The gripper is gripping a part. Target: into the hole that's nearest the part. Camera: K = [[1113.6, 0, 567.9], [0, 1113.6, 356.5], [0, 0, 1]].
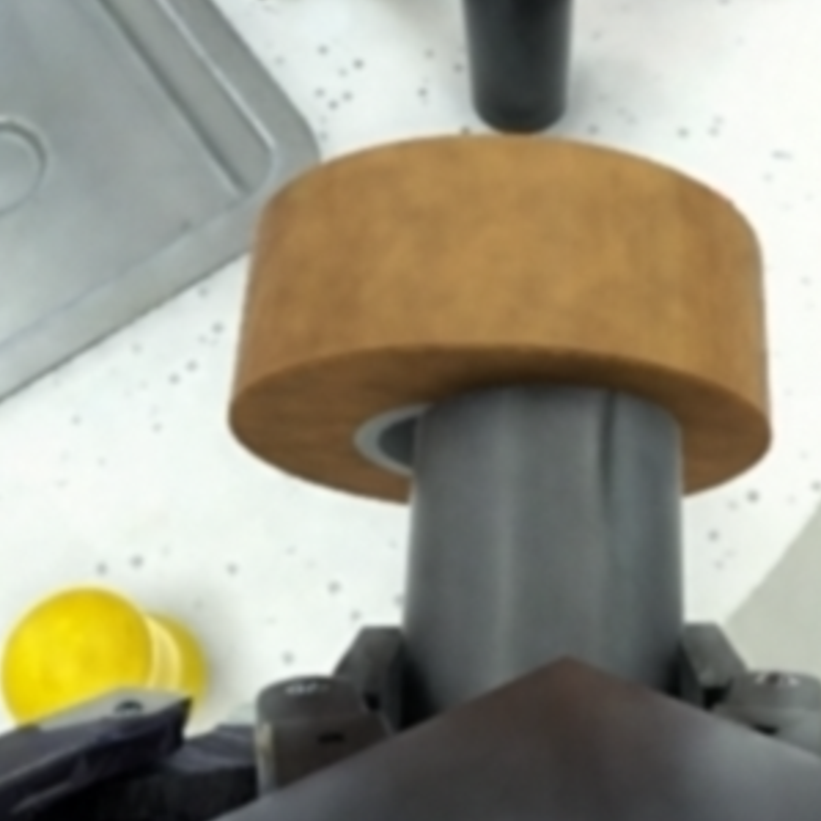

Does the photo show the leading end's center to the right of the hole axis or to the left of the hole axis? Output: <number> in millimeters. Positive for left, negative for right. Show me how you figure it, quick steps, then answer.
Leading end at (548, 429), hole at (502, 449)
Gap along the axis ≈ 1.5 mm
Pushed straight in, it lands at (548, 421)
Its miss has a component of 45.0 px right
Scale that way ≈ 5.8 px/mm
Offset = 45.0 / 5.8 = 7.8 mm
Final answer: -7.8

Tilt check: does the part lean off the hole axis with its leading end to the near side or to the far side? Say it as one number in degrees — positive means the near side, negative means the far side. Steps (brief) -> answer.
If it were straight, the part would be seen about 71° from end-on
It's seen about 71° from end-on
Its back end leans 71 - 71 = 0°
Final answer: 0

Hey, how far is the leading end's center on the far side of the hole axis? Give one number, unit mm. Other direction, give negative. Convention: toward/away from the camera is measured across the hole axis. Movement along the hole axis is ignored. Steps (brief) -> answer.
Leading end at (548, 429), hole at (502, 449)
Gap along the axis ≈ 1.5 mm
Pushed straight in, it lands at (548, 421)
Its miss has a component of 29.9 px to the near side
Scale that way ≈ 1.81 px/mm
Offset = 29.9 / 1.81 = 16.5 mm
Final answer: -16.5

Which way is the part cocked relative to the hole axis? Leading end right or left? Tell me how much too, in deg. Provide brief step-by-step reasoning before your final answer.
Leading end at (548, 429)
30 mm back along its center line: (544, 613)
If it were straight, that would be at (543, 613)
The difference has a component of 0.6 px right
At about 6.45 px/mm, that's 0.6 / 6.45 = 0.1 mm
Its back end leans asin(0.1 / 30) = 0° that way
Final answer: 0°
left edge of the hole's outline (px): (377, 445)
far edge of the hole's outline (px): (503, 483)
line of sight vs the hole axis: 73°
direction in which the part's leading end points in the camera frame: [0.01, -0.92, 0.38]
